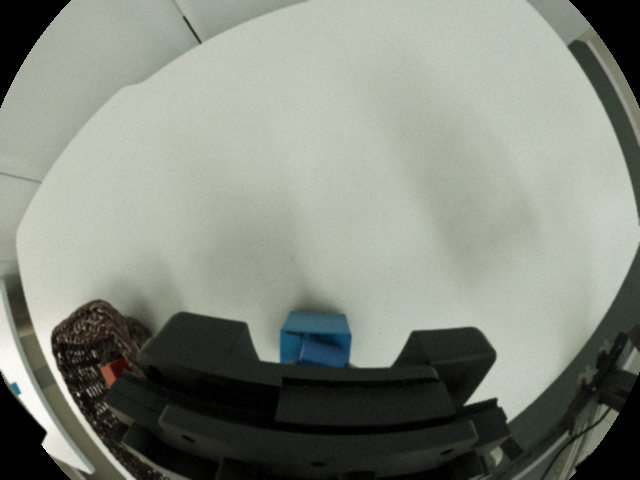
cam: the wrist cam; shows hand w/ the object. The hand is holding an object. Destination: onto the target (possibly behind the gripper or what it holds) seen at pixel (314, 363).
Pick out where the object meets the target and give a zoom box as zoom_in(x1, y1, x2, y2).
zoom_in(230, 260, 400, 430)
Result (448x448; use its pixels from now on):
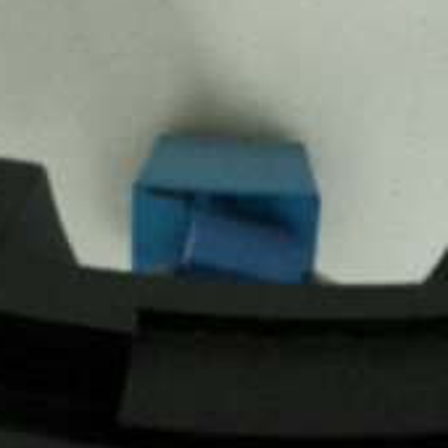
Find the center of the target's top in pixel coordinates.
(221, 273)
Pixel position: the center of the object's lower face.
(237, 267)
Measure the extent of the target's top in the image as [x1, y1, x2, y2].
[130, 184, 322, 348]
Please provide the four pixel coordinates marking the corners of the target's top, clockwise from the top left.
(130, 184), (322, 195), (305, 348), (130, 337)
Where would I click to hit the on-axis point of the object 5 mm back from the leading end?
(237, 276)
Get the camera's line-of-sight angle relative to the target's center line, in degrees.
29
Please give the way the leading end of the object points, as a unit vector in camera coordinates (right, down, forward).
[0.02, 0.00, 1.00]
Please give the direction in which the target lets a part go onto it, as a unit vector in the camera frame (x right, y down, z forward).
[0.02, 0.01, 1.00]
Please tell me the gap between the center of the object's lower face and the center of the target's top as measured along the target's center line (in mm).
0.4
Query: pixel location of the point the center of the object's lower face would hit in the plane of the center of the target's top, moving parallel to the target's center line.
(237, 267)
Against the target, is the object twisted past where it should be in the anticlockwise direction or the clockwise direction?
clockwise
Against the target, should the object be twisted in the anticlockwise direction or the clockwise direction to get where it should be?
anticlockwise
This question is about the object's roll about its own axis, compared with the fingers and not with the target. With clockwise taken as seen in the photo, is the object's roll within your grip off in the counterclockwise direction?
No
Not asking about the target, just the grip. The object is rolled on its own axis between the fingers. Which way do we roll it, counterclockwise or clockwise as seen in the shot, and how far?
Counterclockwise, 12°
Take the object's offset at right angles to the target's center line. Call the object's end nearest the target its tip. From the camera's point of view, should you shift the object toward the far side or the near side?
The far side
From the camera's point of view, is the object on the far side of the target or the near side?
The near side
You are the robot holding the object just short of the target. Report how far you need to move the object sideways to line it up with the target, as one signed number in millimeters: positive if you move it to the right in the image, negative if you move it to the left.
-4.2 mm
